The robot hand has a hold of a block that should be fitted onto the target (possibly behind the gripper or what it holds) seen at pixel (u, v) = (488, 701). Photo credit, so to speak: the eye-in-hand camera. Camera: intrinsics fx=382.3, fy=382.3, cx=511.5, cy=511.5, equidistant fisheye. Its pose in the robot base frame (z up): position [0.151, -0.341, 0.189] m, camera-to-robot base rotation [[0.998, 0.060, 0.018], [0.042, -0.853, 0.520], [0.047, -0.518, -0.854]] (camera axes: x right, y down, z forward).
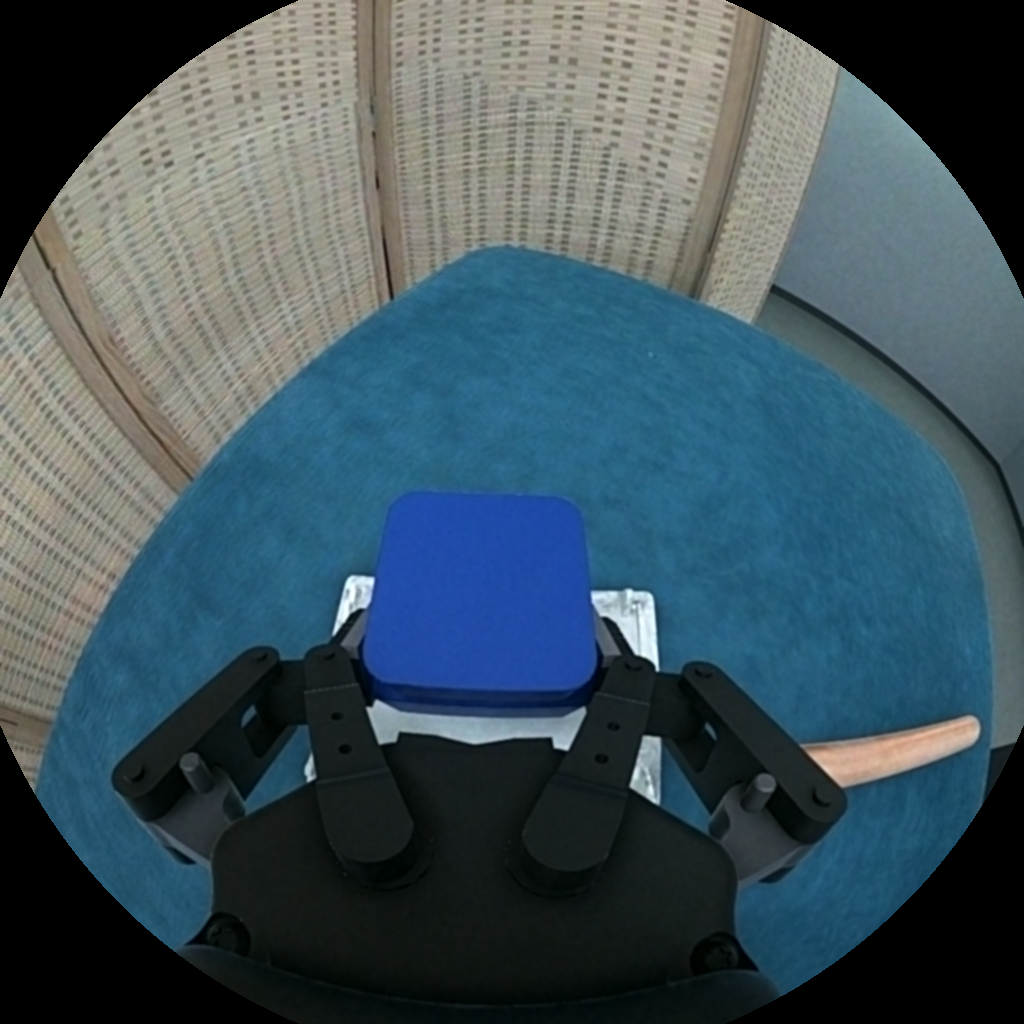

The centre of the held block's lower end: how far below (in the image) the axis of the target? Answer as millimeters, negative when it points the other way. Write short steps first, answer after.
Bottom at (483,639), target at (488,701)
Gap along the axis ≈ 6.8 mm
Pushed straight on, it lands at (483,642)
Its miss has a component of 58.2 px toward the top of the picture
Scale that way ≈ 2.35 px/mm
Offset = 58.2 / 2.35 = 24.8 mm
Final answer: -24.8
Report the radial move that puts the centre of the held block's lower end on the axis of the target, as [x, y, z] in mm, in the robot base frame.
[3.4, -24.6, 0.0]
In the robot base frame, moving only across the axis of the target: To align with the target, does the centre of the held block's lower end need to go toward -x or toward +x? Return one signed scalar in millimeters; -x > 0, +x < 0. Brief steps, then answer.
Move to the right ≈ 2.4 mm, along [1.00, 0.04, 0.00]
Move toward the bottom of the picture ≈ 24.8 mm, along [0.04, -1.00, 0.00]
x: 2.4 × 1.0 + 24.8 × 0.04 = 3.4 mm
Final answer: -3.4
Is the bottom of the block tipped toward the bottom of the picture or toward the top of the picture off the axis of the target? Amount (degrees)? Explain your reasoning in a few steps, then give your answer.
Bottom at (483,639)
50 mm back along its center line: (482,590)
If it were straight, that would be at (479,602)
The difference has a component of 12.4 px toward the top of the picture
At about 3.33 px/mm, that's 12.4 / 3.33 = 3.7 mm
Its back end leans asin(3.7 / 50) = 4° that way, so its bottom points toward the bottom of the picture
Final answer: Down, 4 degrees
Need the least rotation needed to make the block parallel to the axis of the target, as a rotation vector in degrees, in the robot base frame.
[4, -1, 0]
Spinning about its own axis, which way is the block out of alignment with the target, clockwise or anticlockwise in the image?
It's out anticlockwise.
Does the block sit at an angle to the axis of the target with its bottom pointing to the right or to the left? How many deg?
Left, 1 degree
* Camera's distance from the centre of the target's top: 16.0 cm
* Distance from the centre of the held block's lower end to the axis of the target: 24.9 mm
